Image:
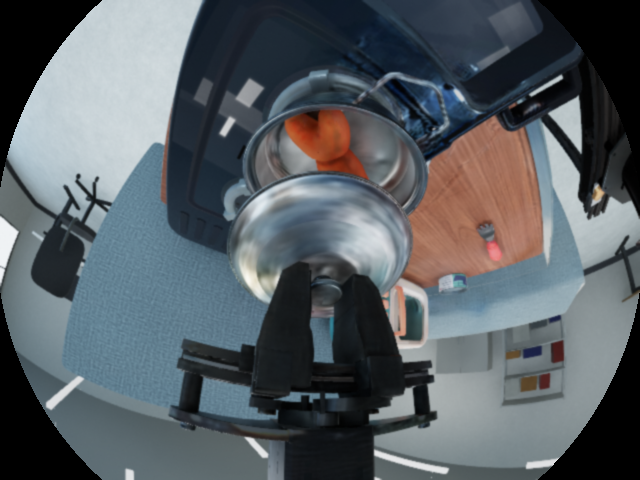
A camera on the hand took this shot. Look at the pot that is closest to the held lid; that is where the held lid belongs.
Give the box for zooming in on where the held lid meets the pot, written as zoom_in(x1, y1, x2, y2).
zoom_in(140, 10, 520, 390)
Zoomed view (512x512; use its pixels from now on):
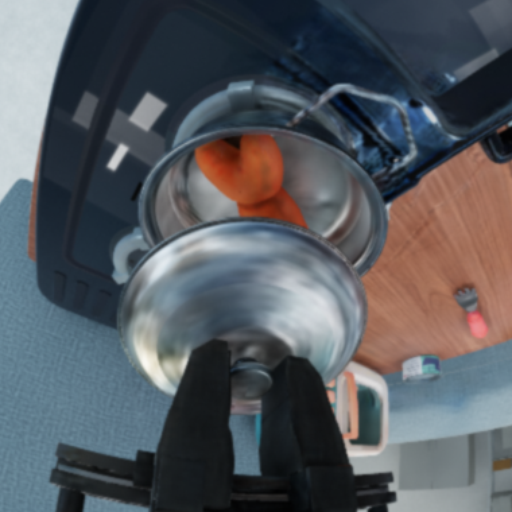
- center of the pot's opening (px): [260, 239]
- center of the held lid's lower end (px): [244, 337]
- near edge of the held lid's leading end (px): [248, 214]
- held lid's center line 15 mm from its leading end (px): [247, 366]
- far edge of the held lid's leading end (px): [242, 409]
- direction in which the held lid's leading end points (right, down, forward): [-0.05, -0.60, 0.80]
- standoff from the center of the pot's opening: 37 mm
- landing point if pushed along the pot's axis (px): [254, 260]

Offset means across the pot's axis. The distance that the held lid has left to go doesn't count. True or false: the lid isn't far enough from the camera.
False

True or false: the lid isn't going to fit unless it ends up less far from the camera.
True

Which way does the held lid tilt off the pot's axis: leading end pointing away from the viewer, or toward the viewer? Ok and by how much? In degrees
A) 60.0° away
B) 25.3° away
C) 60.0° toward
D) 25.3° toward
B

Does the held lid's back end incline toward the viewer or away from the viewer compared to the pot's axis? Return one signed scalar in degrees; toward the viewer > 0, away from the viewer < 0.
25.3

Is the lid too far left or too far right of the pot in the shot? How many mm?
Left, 1 mm
